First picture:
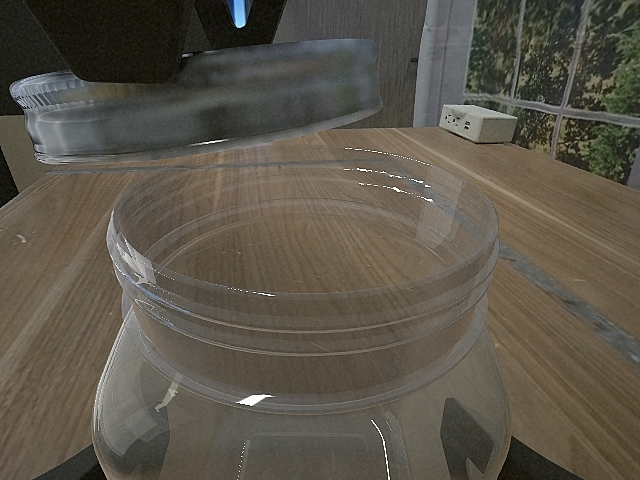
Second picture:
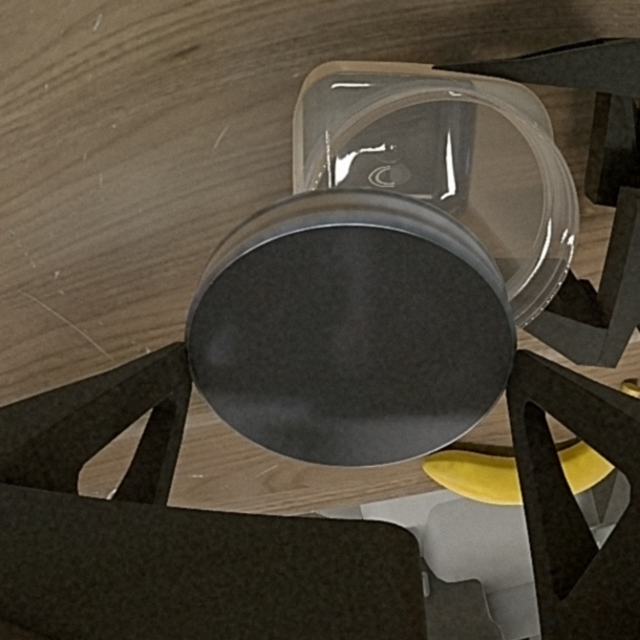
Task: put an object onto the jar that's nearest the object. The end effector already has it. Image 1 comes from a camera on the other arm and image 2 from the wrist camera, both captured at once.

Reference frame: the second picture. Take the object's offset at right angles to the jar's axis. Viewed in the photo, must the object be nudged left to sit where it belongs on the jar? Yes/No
No
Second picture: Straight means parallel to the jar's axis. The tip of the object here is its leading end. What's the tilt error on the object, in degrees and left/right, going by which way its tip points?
6° right
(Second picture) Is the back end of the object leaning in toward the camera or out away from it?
away
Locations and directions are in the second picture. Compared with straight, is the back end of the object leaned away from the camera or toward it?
Away from the camera
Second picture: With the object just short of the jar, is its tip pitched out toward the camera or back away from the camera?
Out toward the camera
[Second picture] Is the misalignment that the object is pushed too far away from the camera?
Yes
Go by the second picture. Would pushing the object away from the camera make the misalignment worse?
Yes
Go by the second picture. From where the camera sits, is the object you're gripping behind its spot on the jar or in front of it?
Behind
